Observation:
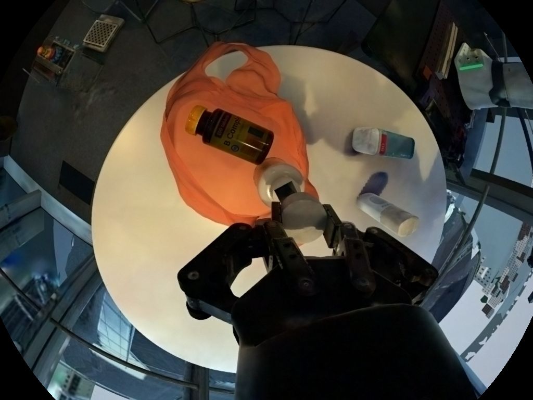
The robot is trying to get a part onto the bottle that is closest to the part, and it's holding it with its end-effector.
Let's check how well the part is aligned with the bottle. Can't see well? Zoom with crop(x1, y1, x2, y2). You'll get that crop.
crop(250, 150, 350, 250)
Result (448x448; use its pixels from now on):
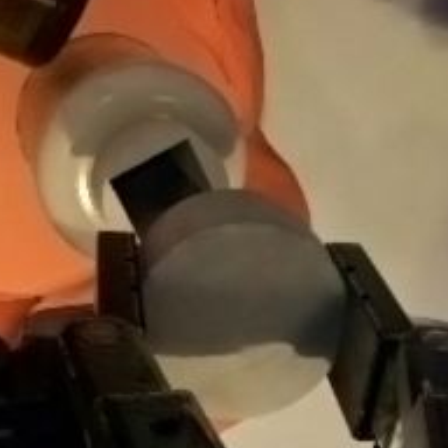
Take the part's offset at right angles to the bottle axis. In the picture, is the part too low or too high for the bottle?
It's too low in the picture.
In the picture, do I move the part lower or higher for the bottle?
Move it higher in the picture.
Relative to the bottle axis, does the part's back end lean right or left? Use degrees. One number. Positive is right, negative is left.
-10
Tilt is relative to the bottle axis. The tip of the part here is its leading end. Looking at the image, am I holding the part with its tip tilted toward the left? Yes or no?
No
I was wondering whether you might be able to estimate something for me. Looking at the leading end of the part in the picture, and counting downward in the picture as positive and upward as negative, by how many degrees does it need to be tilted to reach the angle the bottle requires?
+3°
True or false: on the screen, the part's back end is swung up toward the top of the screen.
False
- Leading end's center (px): (227, 281)
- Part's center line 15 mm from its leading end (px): (238, 317)
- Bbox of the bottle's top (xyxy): [102, 132, 229, 258]
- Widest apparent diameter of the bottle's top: 132 px
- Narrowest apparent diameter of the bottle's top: 121 px
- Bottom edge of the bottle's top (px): (165, 259)
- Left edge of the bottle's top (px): (101, 199)
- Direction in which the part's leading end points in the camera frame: [0.02, -0.38, 0.93]
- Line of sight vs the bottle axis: 22 degrees
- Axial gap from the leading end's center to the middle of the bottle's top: 43.2 mm
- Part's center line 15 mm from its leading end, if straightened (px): (252, 313)
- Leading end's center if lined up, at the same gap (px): (222, 263)
